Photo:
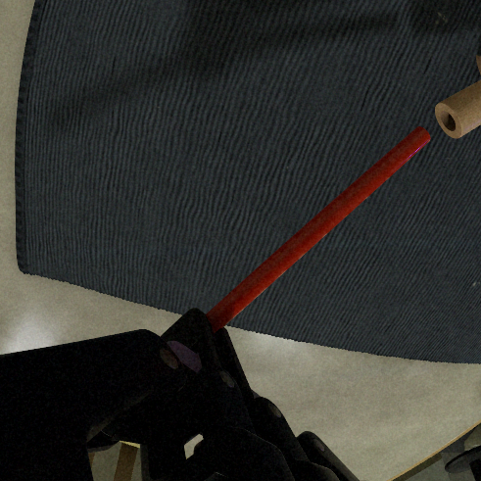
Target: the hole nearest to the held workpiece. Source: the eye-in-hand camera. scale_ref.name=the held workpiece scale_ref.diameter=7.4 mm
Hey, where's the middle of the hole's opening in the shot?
[447, 121]
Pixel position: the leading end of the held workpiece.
[423, 134]
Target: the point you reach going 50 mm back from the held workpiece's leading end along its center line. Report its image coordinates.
[330, 216]
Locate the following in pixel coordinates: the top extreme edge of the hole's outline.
[441, 111]
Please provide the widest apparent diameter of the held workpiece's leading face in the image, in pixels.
19 px
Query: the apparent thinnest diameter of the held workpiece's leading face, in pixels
10 px
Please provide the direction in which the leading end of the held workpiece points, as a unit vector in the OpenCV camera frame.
[0.74, -0.66, 0.13]
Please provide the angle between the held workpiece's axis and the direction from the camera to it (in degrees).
58°
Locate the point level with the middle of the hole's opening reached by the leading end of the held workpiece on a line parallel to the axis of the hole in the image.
[446, 120]
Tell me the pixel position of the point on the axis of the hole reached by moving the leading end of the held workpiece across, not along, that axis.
[424, 134]
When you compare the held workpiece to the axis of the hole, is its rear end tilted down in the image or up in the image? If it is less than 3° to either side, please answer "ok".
Down
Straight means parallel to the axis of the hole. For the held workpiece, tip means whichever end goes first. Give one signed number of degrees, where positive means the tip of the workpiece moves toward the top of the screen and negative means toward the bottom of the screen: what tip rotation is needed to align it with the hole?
-9
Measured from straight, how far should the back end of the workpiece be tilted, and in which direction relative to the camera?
7°, away from the camera
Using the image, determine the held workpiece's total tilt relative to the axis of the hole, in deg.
11°
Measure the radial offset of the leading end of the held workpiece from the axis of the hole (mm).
1 mm
